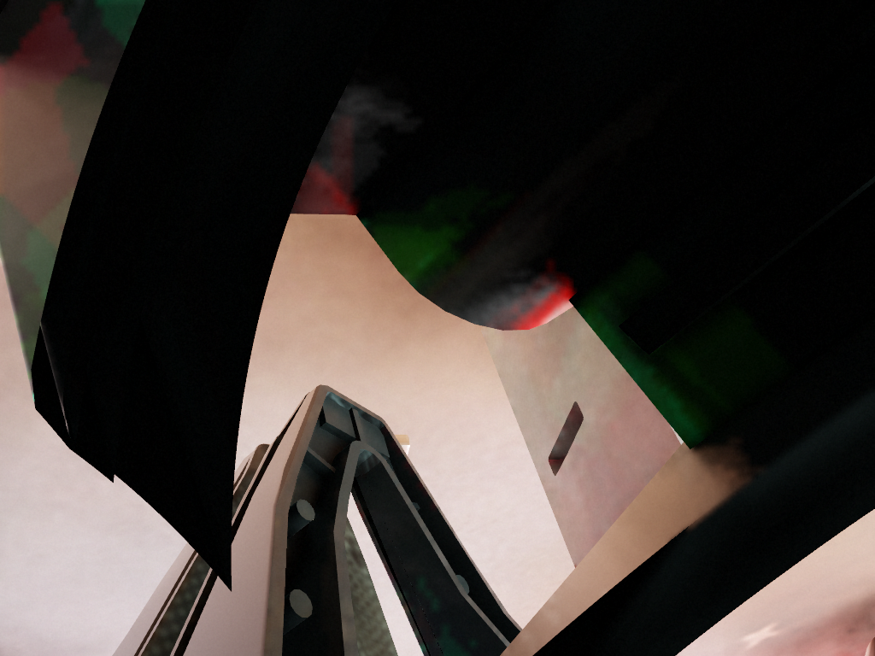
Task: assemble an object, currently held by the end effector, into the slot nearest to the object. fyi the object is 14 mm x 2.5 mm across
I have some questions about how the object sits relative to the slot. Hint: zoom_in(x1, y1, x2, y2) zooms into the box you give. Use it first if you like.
zoom_in(300, 320, 620, 640)
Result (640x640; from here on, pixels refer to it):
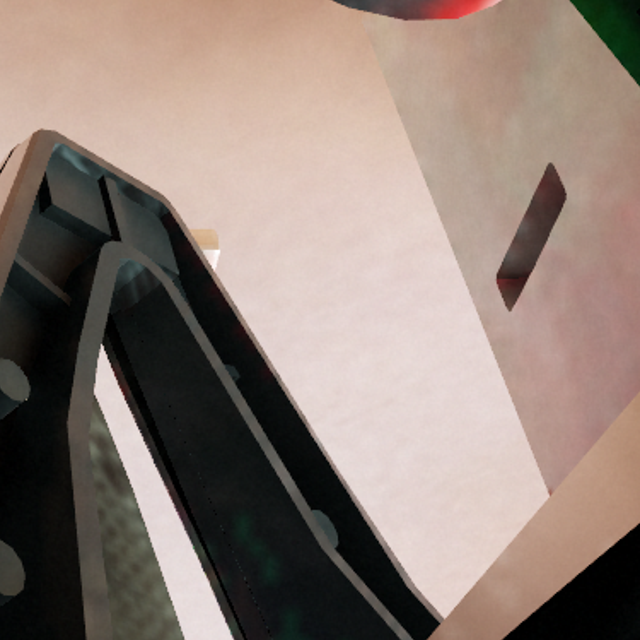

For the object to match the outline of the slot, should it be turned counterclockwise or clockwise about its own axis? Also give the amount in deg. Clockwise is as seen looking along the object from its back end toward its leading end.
2° clockwise

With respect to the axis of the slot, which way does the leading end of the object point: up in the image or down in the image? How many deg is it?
3° down

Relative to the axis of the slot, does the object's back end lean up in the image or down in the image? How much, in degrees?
3° up

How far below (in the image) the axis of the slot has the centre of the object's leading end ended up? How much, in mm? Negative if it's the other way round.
-0.5

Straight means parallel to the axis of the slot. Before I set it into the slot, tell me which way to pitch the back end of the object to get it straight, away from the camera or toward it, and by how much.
Toward the camera by 2°

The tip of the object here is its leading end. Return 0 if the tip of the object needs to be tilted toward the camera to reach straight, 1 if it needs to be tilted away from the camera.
1

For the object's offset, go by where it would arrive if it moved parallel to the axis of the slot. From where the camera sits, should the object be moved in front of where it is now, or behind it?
behind

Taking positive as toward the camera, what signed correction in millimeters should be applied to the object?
-0.7 mm

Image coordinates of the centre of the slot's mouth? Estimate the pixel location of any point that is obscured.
(529, 239)

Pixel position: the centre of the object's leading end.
(216, 251)

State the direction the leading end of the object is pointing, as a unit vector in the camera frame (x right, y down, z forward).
[0.96, 0.04, 0.27]

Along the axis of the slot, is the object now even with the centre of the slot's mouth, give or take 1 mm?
no

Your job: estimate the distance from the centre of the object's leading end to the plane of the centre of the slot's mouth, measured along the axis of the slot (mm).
27.5

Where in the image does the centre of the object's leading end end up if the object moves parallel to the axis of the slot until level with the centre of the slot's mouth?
(532, 233)

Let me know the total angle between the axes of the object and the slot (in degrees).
3
